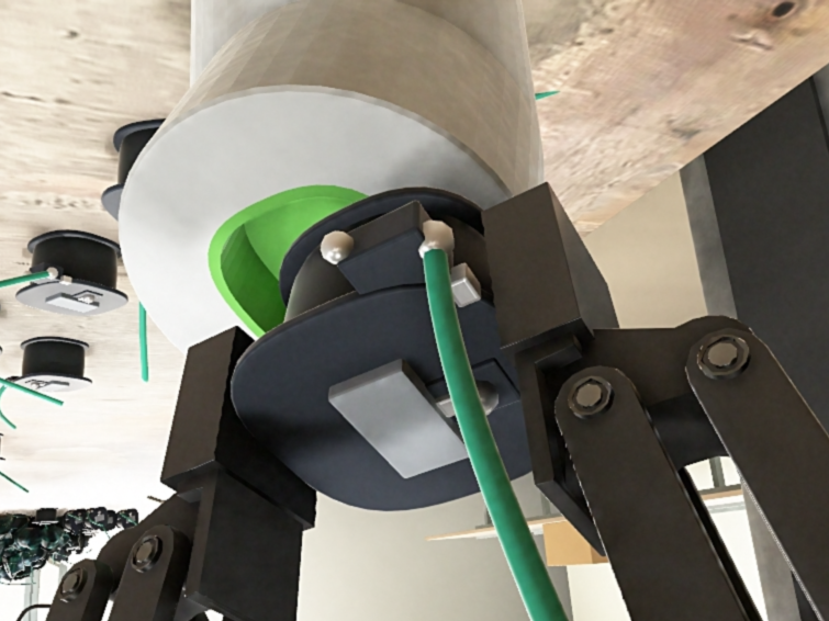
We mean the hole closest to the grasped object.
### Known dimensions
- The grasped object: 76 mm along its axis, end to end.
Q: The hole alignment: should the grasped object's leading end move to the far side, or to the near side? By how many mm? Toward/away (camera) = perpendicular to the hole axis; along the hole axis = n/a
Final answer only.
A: 17.4 mm to the far side

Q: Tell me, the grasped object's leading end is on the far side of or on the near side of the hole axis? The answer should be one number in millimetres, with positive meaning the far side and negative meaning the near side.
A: -17.4

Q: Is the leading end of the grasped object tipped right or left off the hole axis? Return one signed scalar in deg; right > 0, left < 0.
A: -6.8

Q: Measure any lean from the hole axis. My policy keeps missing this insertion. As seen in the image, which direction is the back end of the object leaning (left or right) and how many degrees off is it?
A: Right, 6.8 degrees

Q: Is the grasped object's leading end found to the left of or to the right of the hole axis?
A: right
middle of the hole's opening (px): (327, 287)
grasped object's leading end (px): (407, 291)
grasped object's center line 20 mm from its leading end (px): (404, 405)
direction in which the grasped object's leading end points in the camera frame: [0.01, -0.67, 0.74]
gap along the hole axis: 15.8 mm
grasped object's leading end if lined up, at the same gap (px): (304, 355)
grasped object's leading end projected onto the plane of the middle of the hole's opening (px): (421, 223)
